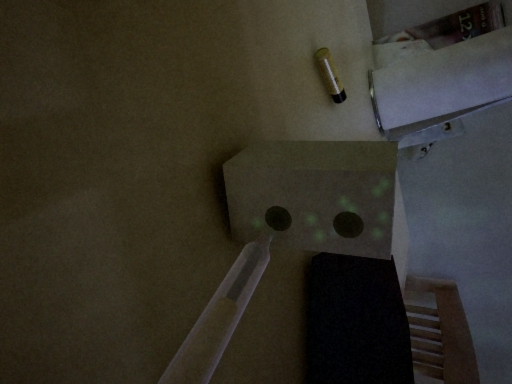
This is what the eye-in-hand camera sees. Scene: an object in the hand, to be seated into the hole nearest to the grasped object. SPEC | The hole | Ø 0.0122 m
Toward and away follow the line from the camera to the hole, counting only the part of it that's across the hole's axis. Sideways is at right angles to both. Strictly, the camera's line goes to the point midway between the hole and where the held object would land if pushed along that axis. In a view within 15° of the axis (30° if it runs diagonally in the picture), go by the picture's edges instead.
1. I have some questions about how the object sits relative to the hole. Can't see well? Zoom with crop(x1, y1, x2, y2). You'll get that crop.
crop(190, 180, 310, 300)
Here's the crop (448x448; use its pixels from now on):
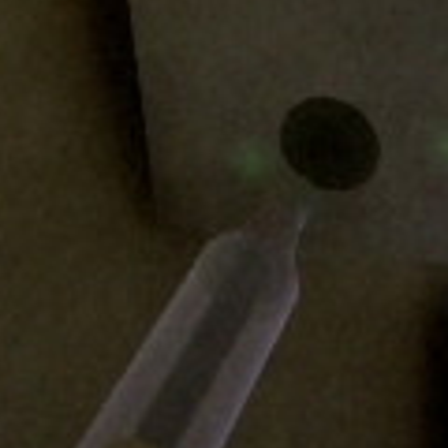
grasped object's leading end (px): (294, 195)
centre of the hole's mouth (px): (328, 144)
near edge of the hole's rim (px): (354, 107)
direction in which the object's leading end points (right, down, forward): [0.31, -0.40, 0.86]
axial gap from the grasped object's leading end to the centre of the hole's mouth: 13 mm
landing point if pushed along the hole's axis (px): (331, 142)
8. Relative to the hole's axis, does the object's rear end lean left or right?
right
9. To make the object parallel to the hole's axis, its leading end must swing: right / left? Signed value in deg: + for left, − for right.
-3
